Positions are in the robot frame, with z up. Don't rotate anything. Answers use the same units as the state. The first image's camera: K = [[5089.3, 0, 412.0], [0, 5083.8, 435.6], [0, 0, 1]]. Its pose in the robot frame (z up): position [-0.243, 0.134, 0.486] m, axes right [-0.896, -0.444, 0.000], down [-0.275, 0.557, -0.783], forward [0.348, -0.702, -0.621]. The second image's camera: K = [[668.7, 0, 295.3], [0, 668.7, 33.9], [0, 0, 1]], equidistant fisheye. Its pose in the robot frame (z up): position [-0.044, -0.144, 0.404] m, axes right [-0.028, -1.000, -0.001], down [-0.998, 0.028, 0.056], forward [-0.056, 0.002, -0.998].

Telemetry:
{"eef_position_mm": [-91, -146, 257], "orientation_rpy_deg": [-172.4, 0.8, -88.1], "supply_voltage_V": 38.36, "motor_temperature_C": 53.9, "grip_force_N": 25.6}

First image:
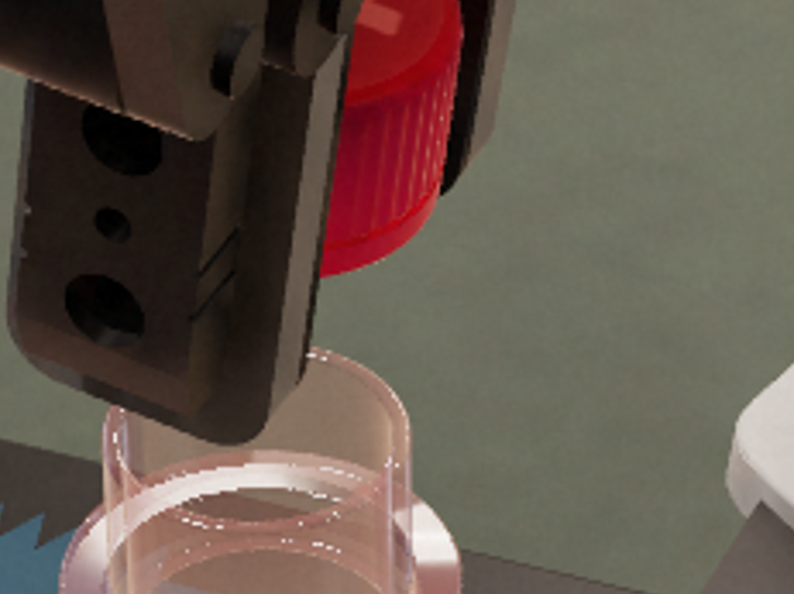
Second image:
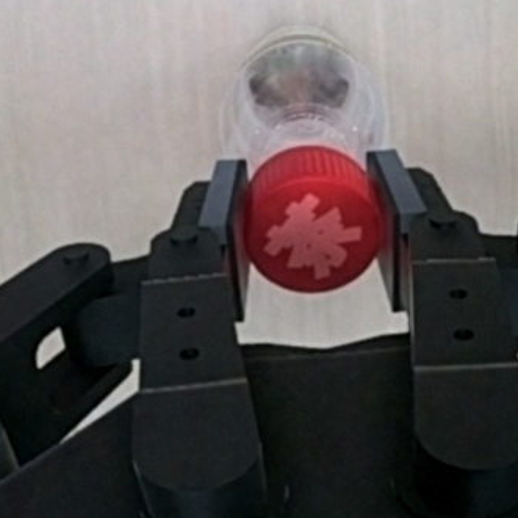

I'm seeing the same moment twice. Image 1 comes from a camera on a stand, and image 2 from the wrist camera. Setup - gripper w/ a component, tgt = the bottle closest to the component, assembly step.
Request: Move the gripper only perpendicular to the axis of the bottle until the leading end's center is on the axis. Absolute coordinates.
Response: [-91, -146, 257]
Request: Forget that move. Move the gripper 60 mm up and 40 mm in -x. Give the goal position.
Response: [-131, -146, 317]
